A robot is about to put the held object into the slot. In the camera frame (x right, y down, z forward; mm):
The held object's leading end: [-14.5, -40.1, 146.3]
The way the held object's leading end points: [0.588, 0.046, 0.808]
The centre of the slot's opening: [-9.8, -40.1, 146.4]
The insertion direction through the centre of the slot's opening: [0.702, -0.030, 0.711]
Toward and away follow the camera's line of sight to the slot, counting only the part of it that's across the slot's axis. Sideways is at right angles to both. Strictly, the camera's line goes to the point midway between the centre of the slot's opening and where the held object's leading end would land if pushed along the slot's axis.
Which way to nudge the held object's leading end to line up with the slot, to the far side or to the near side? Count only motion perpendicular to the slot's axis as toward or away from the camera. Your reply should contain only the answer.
near side

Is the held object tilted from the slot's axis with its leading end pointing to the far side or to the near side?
far side

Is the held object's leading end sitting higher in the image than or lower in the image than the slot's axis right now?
lower

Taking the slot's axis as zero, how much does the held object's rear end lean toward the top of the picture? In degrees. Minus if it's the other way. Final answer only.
7
